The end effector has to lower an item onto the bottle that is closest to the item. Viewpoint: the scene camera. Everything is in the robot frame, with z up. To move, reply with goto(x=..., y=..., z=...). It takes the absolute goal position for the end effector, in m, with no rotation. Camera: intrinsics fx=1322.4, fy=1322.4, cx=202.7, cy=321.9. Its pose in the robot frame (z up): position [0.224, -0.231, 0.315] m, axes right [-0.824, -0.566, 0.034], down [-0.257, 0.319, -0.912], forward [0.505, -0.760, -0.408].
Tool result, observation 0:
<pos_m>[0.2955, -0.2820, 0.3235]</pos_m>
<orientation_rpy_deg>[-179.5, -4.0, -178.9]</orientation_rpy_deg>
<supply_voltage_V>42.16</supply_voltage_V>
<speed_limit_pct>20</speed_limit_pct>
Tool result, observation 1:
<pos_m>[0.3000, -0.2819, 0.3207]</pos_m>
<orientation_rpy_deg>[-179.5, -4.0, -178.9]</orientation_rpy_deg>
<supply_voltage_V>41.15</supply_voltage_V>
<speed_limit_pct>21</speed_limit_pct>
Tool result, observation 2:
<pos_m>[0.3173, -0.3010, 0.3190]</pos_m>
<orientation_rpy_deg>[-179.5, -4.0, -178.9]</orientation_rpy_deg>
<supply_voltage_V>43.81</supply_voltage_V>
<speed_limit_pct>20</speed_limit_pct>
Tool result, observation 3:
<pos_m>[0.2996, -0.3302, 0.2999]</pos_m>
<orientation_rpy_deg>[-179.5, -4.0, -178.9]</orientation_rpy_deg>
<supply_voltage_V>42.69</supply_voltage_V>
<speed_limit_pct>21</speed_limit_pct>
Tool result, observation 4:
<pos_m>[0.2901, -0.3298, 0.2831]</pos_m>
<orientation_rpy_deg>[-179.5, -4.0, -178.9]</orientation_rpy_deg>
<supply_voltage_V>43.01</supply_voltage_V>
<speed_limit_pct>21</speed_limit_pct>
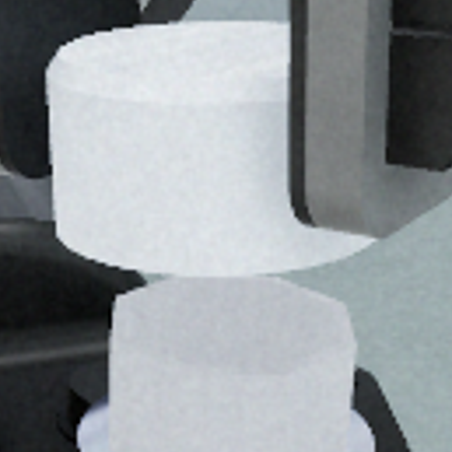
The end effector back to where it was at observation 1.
goto(x=0.3000, y=-0.2819, z=0.3207)

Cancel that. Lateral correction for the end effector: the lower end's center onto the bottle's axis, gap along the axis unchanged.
goto(x=0.2902, y=-0.3330, z=0.2831)
